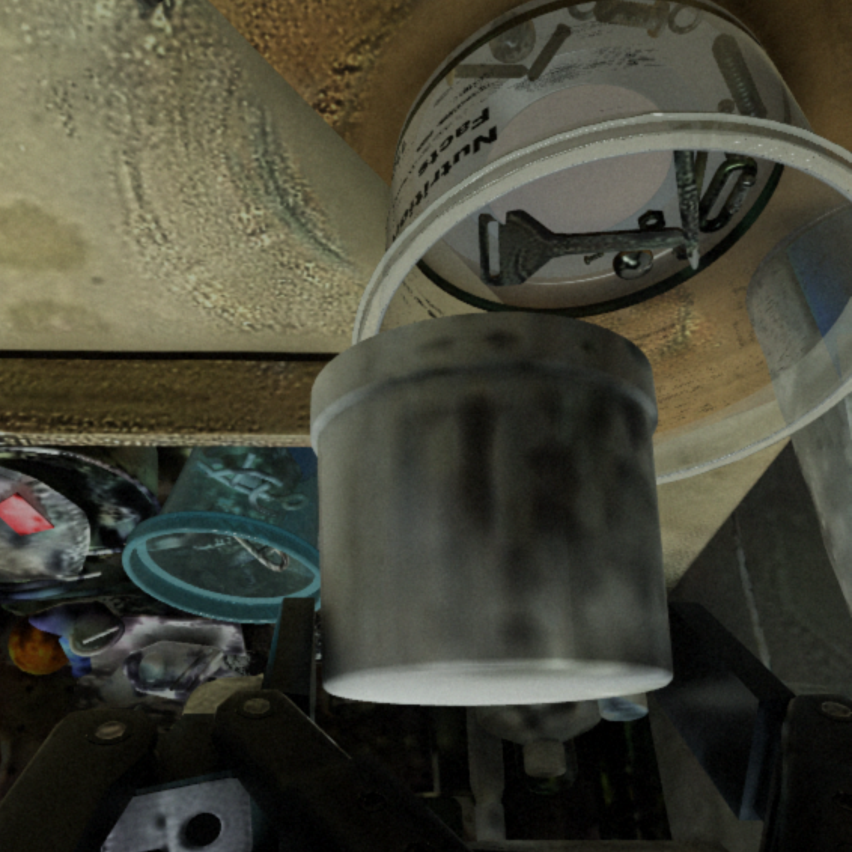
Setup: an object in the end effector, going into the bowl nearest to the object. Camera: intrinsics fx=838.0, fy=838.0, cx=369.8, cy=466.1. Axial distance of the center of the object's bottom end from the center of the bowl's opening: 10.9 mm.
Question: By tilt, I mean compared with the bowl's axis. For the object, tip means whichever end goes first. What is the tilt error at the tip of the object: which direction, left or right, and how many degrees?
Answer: Right, 2°
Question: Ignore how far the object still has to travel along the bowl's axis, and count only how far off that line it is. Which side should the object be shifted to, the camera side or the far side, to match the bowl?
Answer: The far side, 8 mm.
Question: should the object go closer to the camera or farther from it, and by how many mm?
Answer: farther from the camera, 8 mm
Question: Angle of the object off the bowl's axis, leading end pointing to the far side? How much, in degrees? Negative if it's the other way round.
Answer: -11
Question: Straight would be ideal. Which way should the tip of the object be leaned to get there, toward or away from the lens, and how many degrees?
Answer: Away from the lens, 11°
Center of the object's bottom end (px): [478, 400]
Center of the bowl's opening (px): [613, 360]
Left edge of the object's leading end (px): [318, 419]
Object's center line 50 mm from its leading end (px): [492, 639]
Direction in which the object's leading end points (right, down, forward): [-0.01, -0.93, 0.36]
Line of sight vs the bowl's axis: 53 degrees
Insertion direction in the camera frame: [0.00, -0.85, 0.53]
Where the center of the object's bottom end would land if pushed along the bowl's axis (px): [474, 360]
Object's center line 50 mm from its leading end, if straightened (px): [496, 625]
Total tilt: 11 degrees
